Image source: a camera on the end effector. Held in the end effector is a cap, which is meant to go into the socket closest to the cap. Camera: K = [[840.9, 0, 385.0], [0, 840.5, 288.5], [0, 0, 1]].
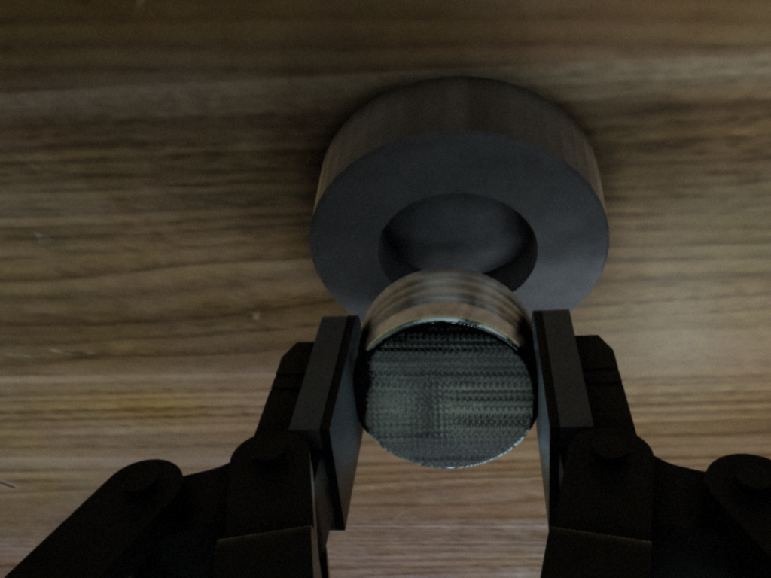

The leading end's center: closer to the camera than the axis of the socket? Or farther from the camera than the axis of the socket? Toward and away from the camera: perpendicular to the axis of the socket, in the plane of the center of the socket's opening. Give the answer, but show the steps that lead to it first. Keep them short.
Leading end at (447, 343), socket at (457, 254)
Gap along the axis ≈ 31.2 mm
Pushed straight in, it lands at (449, 238)
Its miss has a component of 15.7 px closer to the camera
Scale that way ≈ 3.16 px/mm
Offset = 15.7 / 3.16 = 5.0 mm
Final answer: closer

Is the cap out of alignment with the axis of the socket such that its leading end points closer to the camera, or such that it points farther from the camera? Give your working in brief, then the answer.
If it were straight, the cap would be seen about 50° from end-on
It's seen about 34° from end-on
Its rear end leans 50 - 34 = 16° closer to the camera, so its leading end points farther from the camera
Final answer: farther
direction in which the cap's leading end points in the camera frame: [0.09, -0.50, 0.86]
